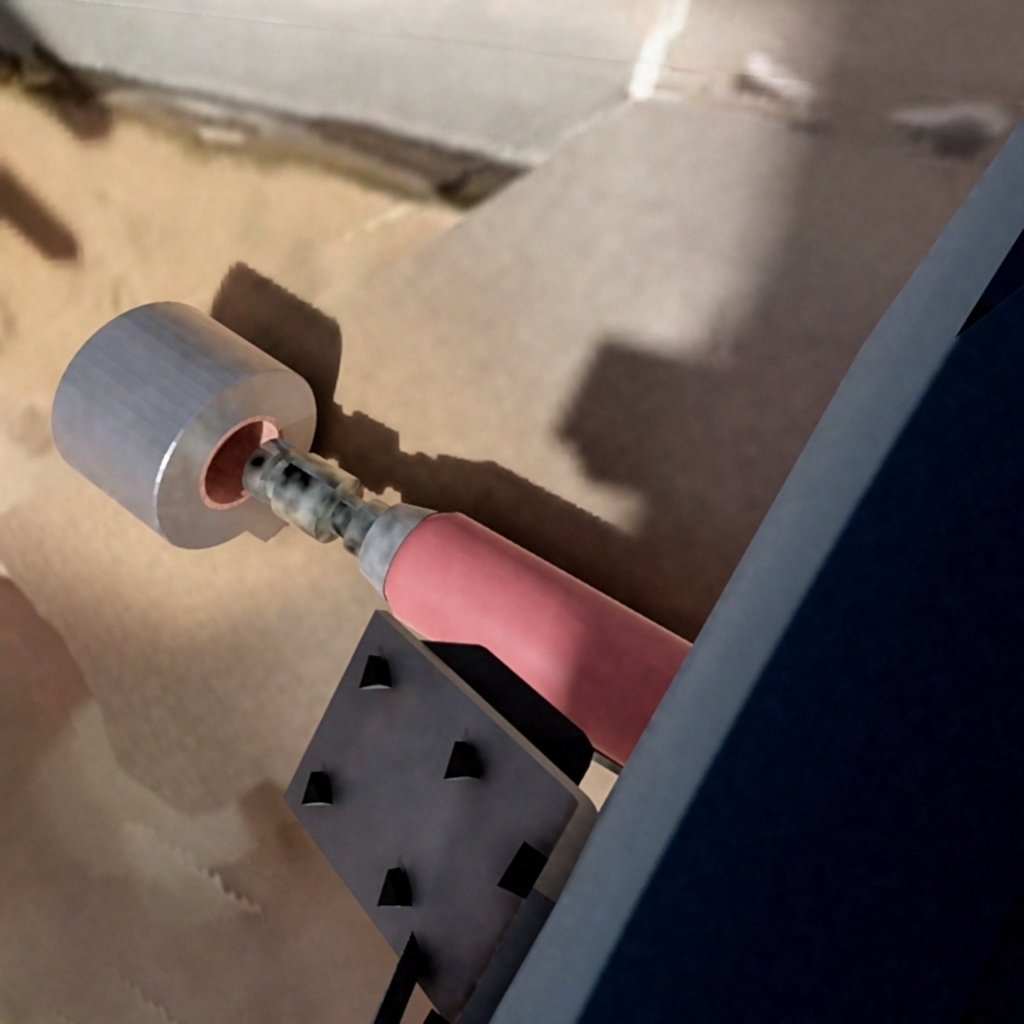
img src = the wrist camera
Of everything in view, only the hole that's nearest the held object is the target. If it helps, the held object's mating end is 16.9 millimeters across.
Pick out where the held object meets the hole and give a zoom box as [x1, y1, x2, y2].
[160, 280, 500, 620]
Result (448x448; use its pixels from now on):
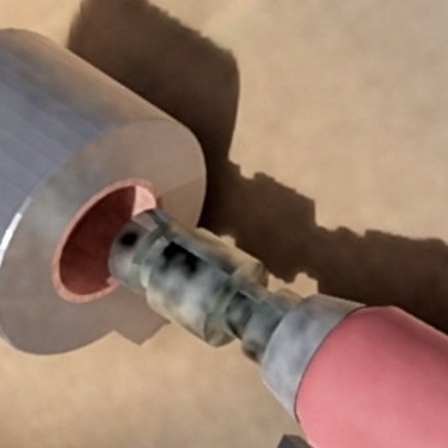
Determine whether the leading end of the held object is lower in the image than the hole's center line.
no
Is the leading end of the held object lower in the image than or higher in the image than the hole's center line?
higher
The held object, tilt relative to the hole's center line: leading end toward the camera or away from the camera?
away
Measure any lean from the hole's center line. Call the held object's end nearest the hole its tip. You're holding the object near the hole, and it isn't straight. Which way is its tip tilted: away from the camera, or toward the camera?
away
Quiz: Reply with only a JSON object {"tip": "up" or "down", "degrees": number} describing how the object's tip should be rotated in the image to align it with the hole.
{"tip": "up", "degrees": 3}
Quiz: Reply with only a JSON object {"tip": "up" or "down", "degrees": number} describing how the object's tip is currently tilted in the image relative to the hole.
{"tip": "down", "degrees": 3}
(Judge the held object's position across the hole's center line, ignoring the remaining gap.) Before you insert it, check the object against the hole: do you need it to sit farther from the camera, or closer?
Closer
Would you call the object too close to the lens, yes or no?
No
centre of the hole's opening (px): (109, 241)
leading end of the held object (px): (135, 242)
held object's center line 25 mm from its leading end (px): (241, 307)
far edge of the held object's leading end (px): (154, 256)
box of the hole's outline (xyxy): [58, 185, 156, 295]
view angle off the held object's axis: 56 degrees
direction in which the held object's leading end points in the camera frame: [-0.83, -0.47, 0.30]
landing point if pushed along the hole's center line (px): (128, 237)
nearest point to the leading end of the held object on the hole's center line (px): (116, 246)
